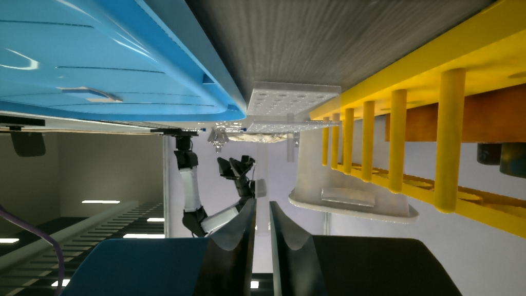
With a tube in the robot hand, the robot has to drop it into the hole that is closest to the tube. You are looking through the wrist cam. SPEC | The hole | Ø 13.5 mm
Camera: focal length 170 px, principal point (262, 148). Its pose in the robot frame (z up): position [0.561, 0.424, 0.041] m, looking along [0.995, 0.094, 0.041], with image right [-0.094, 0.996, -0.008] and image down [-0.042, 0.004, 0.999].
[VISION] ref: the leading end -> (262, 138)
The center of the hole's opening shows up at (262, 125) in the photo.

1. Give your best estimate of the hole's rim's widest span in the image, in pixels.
15 px
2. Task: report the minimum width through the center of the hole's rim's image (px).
1 px
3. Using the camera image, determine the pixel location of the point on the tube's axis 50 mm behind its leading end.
(262, 197)
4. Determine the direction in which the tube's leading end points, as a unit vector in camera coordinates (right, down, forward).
[-0.01, -0.98, 0.18]
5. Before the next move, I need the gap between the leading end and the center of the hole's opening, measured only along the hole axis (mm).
12.1 mm
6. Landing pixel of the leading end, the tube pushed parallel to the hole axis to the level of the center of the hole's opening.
(262, 124)
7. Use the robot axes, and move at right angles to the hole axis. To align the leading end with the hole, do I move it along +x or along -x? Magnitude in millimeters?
Can't tell exactly from this view: probably between 0.0 mm and 30.0 mm +x. A closer look or another angle would help.
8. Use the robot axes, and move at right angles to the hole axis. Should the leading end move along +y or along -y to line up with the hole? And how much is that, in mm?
+y, 0.7 mm
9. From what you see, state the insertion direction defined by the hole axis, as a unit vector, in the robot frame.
[0.00, 0.00, -1.00]
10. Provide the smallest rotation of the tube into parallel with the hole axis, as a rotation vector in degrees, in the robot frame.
[0, 13, 0]
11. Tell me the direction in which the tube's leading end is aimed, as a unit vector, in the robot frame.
[0.22, 0.01, -0.97]
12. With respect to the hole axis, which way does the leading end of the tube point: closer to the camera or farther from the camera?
Farther
